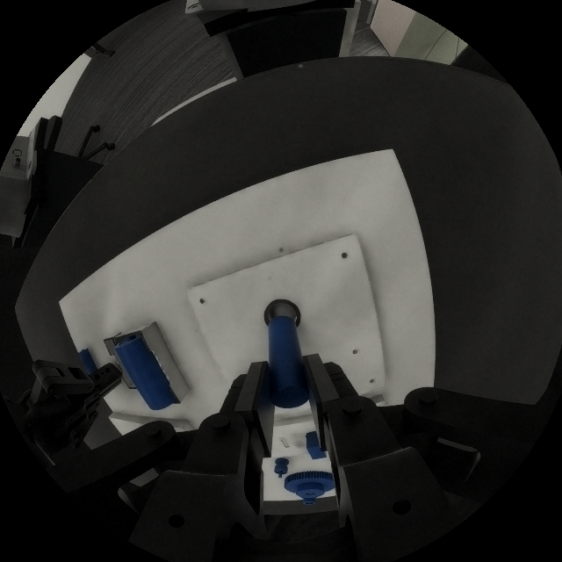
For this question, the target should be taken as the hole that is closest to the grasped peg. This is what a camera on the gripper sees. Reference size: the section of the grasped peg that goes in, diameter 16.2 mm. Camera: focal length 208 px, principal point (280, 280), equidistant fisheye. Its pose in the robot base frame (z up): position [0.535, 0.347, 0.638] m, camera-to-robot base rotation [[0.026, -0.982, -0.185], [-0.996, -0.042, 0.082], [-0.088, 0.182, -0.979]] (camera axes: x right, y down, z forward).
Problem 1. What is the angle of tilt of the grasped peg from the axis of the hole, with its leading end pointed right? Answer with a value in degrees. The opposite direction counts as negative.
-11
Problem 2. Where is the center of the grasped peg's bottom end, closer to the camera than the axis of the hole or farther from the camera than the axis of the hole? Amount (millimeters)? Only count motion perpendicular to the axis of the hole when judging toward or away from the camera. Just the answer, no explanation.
farther, 4 mm
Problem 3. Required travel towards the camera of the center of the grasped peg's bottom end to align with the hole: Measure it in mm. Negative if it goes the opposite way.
4
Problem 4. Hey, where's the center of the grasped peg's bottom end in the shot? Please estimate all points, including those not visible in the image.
(282, 326)
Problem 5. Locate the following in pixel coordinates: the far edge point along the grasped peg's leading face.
(279, 337)
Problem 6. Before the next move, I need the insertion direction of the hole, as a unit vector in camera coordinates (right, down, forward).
[0.09, -0.18, 0.98]
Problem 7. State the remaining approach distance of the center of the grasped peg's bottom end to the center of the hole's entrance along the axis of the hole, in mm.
4 mm
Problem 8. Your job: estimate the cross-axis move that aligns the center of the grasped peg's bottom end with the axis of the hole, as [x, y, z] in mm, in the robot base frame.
[4.6, 0.5, 0.0]
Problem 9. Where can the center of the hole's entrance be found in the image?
(282, 316)
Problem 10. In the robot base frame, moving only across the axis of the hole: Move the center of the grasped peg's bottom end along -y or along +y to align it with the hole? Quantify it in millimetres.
0 mm
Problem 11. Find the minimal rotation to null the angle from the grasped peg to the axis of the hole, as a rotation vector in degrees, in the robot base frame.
[-9, 13, 0]
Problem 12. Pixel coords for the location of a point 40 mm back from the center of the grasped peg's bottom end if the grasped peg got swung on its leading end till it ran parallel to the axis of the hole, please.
(273, 365)
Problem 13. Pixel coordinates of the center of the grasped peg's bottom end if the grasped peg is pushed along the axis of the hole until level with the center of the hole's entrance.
(282, 324)
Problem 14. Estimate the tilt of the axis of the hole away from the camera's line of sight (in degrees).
21°
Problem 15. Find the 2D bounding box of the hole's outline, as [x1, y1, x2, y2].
[267, 303, 296, 330]
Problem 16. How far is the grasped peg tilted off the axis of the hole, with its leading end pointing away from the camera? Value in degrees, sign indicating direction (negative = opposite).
-12
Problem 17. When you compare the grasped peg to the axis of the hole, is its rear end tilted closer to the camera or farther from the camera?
farther
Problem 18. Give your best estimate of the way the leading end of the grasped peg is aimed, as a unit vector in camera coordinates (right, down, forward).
[-0.06, -0.41, 0.91]
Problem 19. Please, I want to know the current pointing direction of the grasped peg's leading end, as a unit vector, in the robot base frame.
[0.23, 0.15, -0.96]
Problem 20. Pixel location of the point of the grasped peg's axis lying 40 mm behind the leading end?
(288, 381)
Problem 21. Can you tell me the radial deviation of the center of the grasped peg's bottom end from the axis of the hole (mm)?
5 mm
